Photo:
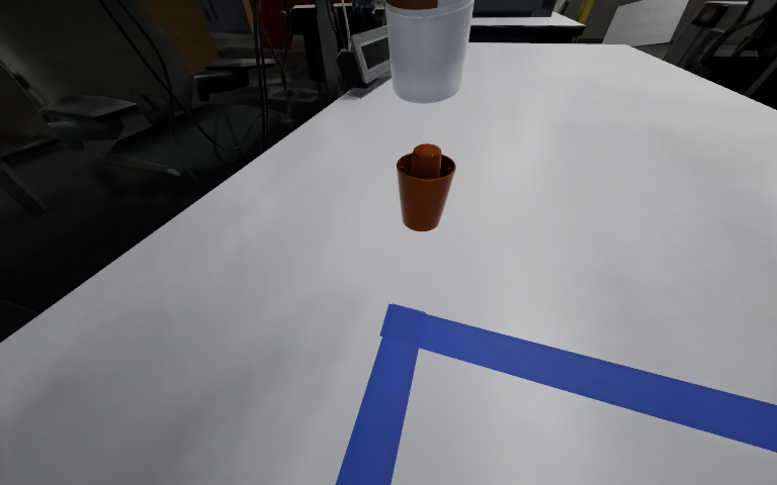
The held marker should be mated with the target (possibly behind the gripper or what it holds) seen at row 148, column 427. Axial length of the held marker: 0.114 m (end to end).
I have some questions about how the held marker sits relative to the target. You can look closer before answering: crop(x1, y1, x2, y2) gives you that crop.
crop(280, 0, 500, 220)
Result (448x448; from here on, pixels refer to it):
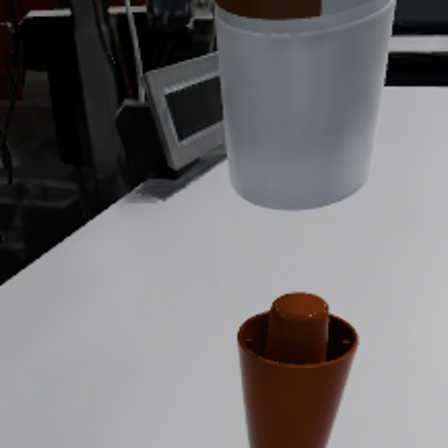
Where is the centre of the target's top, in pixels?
[300, 302]
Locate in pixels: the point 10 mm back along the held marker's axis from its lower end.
[301, 75]
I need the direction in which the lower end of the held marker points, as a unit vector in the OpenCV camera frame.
[0.11, 0.50, 0.86]
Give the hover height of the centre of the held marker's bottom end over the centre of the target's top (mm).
17.2
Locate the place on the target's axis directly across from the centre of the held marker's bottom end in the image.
[312, 171]
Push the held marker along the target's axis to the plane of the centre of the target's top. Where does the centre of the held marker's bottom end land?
[289, 303]
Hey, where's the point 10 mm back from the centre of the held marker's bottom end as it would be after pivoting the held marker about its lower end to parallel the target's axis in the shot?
[307, 68]
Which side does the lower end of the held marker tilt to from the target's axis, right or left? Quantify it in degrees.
3° right
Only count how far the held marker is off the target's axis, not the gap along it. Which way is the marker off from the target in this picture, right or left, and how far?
Left, 1.7 mm
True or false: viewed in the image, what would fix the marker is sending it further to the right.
True
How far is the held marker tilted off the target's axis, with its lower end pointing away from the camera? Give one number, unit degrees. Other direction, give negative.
14
